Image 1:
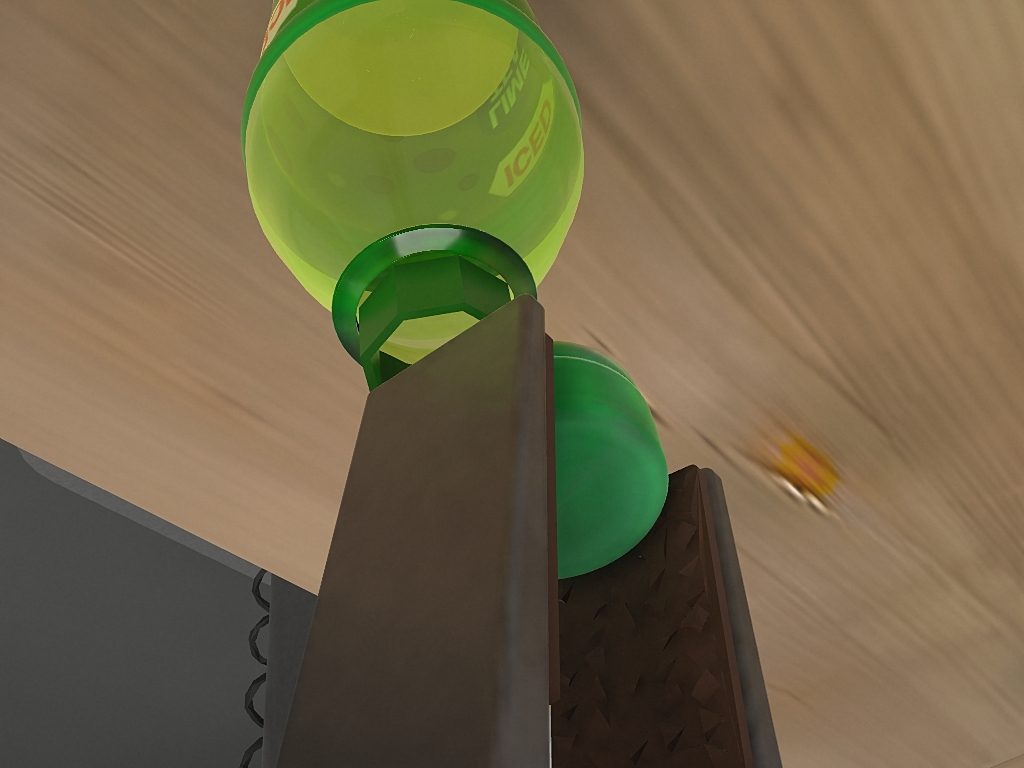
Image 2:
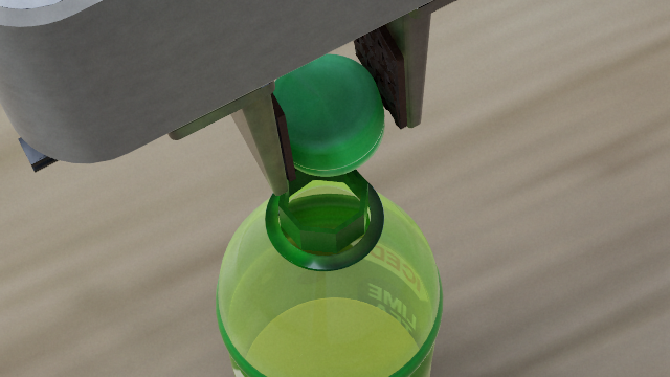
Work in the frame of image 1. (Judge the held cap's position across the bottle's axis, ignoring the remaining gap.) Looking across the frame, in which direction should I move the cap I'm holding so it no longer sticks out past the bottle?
To the left.

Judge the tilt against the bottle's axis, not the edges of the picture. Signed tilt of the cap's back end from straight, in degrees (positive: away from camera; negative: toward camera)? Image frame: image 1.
-7°
